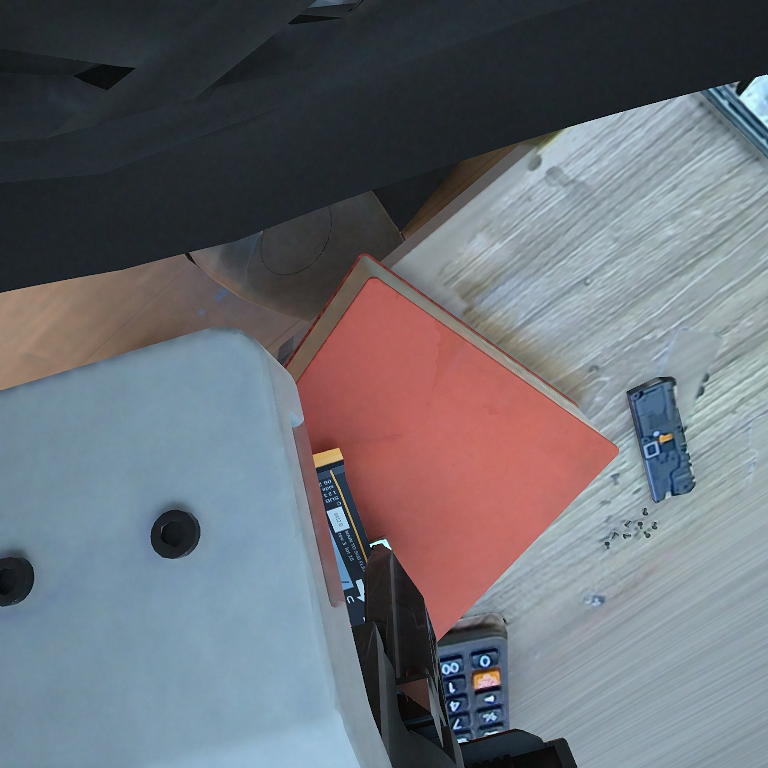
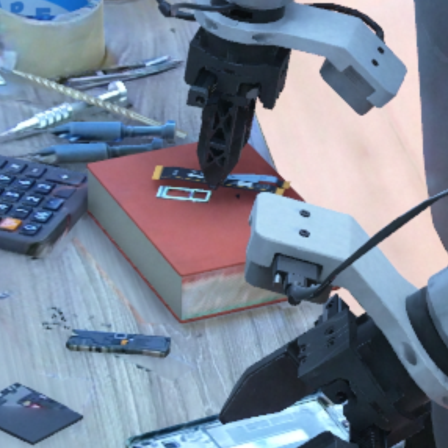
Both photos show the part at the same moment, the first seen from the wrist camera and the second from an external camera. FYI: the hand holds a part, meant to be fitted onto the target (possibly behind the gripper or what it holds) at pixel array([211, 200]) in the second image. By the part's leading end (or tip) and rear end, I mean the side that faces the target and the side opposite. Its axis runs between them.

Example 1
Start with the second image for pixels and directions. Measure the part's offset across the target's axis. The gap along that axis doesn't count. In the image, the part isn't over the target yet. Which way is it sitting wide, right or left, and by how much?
Right, 5.1 mm
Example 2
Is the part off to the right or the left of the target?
It's off to the right.
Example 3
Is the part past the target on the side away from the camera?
Yes
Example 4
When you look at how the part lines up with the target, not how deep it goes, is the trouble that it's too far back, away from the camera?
Yes
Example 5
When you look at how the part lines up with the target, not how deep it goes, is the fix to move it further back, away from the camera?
No
